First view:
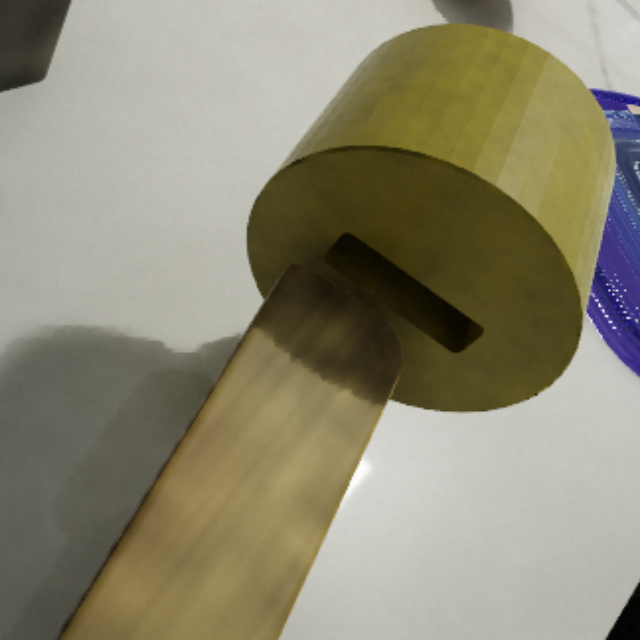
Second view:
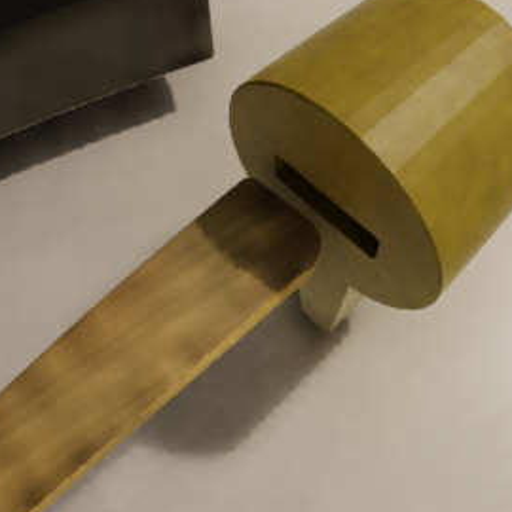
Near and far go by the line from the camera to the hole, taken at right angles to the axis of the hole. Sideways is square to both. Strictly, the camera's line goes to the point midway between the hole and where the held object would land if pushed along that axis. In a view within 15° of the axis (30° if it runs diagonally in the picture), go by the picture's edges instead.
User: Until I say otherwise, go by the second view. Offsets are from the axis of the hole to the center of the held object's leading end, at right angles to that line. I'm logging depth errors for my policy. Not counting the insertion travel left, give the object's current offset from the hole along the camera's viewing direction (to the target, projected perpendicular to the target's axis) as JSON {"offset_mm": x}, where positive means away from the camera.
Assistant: {"offset_mm": 9.3}

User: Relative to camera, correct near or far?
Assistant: Near

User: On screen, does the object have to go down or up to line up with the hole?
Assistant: Down

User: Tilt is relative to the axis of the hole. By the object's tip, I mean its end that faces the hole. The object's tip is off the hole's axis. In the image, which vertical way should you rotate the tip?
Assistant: Up

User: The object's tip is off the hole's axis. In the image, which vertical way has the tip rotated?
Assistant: Down

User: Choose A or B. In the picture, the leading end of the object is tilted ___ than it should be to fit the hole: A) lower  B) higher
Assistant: A

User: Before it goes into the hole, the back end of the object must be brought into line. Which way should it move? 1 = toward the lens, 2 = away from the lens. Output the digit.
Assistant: 2
